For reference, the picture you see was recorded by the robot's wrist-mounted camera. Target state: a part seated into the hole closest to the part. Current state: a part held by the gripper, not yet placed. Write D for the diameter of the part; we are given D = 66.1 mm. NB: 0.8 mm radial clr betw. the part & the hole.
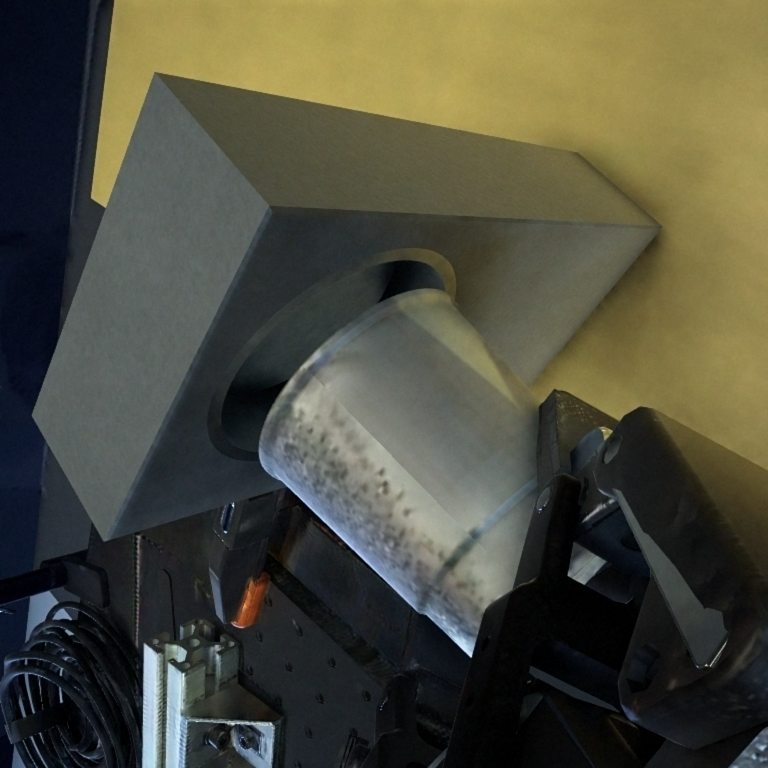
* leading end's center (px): (362, 386)
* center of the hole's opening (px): (339, 362)
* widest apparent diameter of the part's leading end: 254 px
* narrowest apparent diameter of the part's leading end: 105 px
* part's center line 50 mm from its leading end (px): (496, 526)
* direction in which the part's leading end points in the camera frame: [-0.64, -0.66, 0.39]
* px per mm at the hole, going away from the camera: 1.8
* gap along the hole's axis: 5 mm
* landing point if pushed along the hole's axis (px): (351, 372)
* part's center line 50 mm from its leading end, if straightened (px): (485, 537)
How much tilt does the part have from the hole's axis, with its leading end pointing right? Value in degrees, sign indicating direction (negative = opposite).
-4
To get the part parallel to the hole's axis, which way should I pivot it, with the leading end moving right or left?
right
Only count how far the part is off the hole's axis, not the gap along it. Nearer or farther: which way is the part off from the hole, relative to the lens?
Farther
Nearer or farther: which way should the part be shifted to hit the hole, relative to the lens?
Nearer
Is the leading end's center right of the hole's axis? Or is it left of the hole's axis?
right
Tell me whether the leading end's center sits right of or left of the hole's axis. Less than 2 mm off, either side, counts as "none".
none
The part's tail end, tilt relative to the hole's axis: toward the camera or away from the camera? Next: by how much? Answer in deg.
0 deg
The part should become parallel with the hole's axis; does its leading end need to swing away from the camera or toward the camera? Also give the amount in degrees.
0 deg
